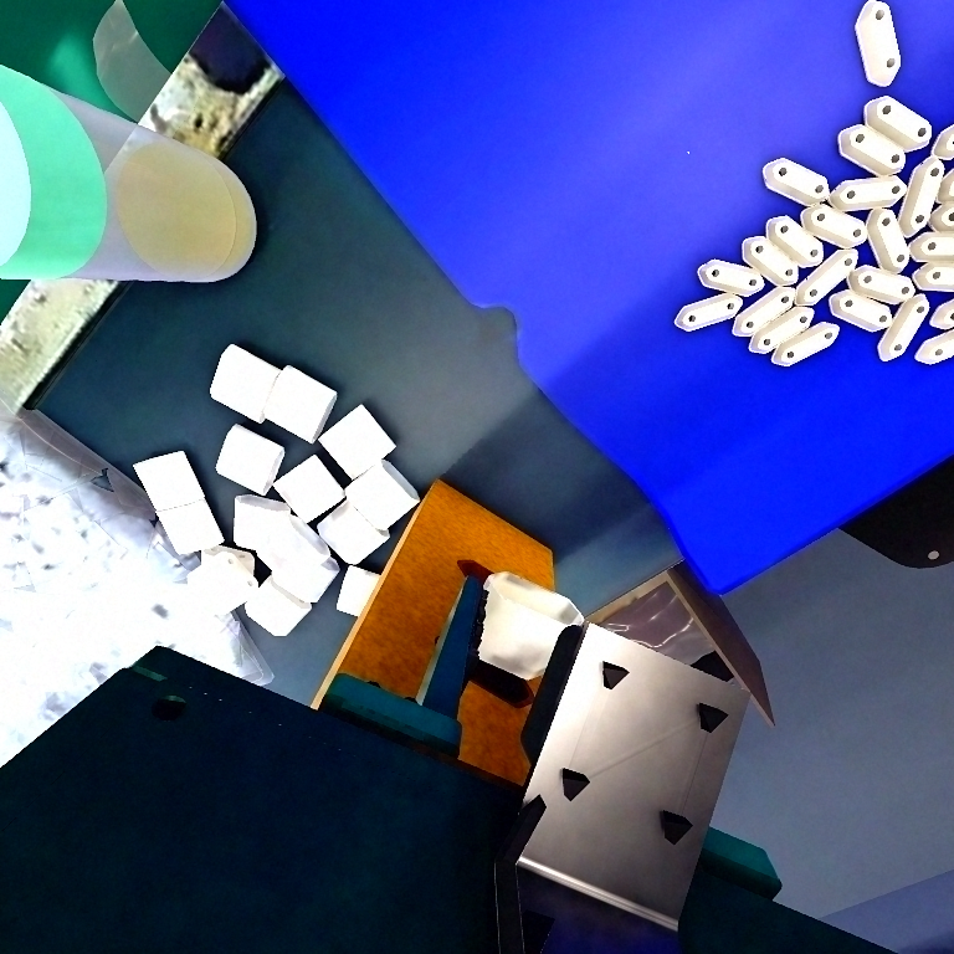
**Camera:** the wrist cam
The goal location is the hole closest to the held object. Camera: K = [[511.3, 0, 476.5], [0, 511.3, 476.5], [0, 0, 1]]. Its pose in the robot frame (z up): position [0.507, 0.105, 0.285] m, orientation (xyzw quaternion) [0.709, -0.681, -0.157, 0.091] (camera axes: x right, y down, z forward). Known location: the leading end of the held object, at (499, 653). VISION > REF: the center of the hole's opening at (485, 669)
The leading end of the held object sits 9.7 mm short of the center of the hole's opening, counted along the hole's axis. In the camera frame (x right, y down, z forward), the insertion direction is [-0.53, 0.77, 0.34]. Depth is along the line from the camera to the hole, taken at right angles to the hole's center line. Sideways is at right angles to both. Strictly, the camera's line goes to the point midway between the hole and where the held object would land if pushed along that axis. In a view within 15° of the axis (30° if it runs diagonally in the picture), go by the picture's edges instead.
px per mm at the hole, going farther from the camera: 1.6
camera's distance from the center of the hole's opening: 20.5 cm
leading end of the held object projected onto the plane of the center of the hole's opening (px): (485, 670)
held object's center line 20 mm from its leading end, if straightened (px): (530, 616)
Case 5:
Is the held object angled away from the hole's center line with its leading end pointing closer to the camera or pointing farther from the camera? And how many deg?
13° farther
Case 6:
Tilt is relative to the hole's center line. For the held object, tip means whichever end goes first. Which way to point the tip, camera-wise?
Toward the camera.
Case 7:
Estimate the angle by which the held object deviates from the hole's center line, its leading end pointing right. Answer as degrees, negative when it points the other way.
4
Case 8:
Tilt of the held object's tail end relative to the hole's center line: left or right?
left
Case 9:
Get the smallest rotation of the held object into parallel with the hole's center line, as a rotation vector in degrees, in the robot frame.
[6, 9, -9]
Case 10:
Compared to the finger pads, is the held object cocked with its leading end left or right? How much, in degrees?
0°
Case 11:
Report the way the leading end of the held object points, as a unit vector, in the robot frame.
[-0.91, 0.37, -0.19]
